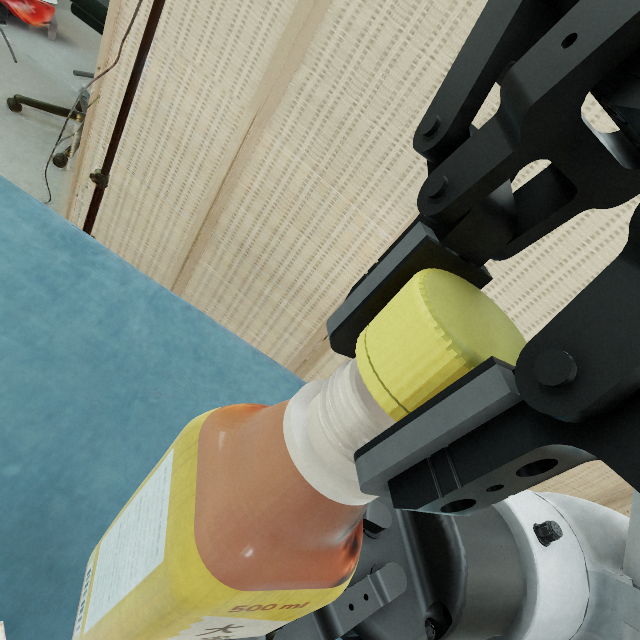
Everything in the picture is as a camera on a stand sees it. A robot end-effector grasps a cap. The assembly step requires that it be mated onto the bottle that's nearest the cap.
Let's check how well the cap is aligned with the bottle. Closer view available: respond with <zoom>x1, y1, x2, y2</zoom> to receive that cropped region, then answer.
<zoom>340, 280, 540, 480</zoom>
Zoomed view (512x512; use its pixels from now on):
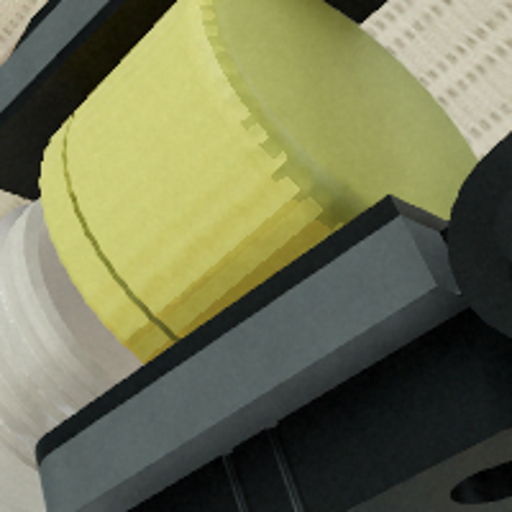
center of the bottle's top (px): [134, 296]
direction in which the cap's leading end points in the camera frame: [-0.51, 0.64, 0.58]
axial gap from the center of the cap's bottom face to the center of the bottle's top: 6.5 mm
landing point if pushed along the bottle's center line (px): [134, 296]
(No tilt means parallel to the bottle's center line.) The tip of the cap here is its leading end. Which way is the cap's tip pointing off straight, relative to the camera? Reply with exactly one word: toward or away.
away
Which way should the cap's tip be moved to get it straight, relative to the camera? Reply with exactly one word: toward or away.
toward
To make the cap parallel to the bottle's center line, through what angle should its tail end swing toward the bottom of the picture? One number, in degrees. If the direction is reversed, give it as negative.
1
